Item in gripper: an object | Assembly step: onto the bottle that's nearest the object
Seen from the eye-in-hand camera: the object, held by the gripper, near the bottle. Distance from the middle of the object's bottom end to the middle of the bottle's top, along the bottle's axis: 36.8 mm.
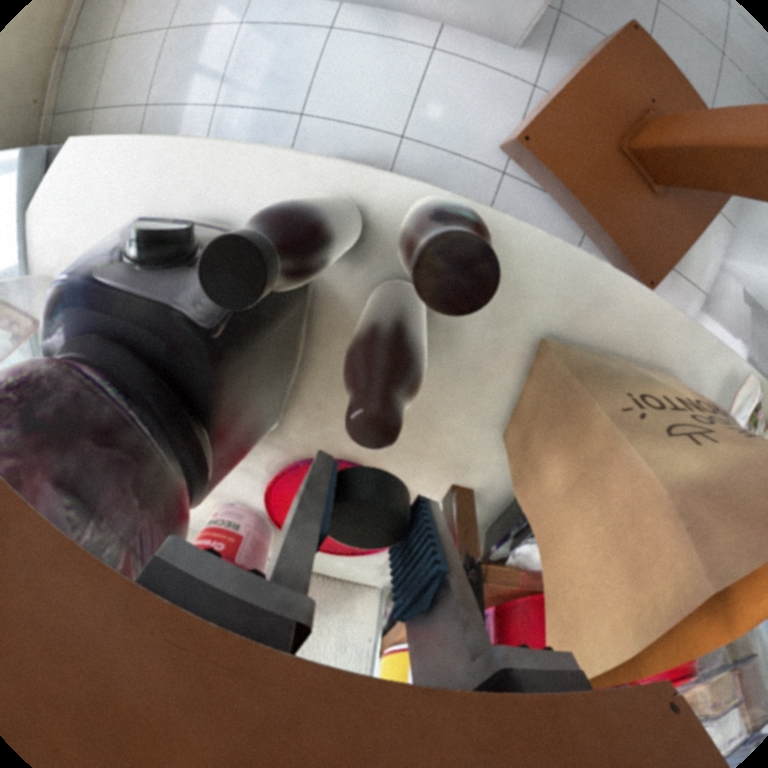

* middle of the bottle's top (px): [371, 433]
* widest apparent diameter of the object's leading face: 86 px
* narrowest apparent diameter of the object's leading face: 53 px
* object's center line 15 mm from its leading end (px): [361, 527]
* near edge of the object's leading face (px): [373, 465]
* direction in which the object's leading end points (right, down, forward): [0.10, -0.54, 0.84]
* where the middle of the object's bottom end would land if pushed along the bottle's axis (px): [378, 432]

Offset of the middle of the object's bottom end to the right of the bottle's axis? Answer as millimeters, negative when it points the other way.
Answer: +3.0

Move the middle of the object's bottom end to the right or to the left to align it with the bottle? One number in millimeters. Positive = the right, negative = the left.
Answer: -3.0

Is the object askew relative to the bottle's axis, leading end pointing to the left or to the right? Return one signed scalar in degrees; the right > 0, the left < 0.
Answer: 0

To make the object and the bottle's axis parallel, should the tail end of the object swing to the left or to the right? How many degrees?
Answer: 0°

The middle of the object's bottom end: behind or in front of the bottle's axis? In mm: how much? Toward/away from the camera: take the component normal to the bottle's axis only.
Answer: in front, 0.8 mm
